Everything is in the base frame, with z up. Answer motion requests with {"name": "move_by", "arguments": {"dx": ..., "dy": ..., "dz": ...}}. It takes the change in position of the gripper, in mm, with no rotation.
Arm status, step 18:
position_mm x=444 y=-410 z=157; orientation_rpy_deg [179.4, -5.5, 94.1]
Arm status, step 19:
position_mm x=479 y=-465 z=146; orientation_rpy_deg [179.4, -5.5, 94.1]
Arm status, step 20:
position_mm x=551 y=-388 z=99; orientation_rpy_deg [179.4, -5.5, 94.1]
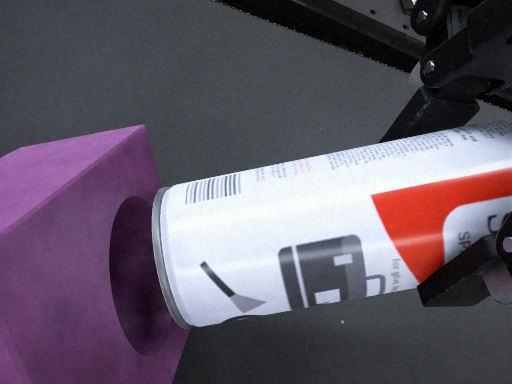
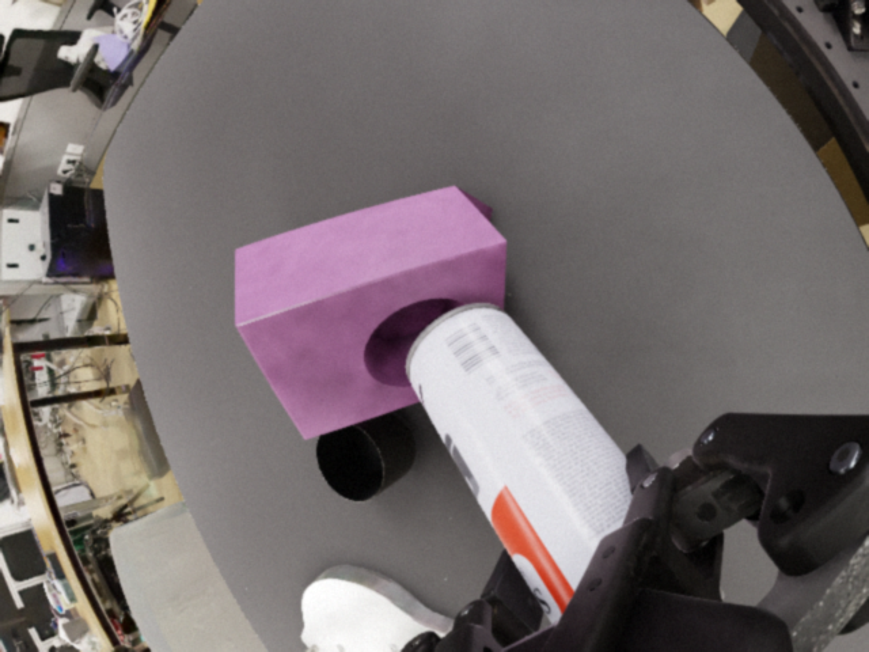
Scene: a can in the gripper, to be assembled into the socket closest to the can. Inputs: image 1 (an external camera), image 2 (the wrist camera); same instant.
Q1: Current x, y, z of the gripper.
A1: x=551 y=-388 z=99

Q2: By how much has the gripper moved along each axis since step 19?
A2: x=72 y=77 z=-47
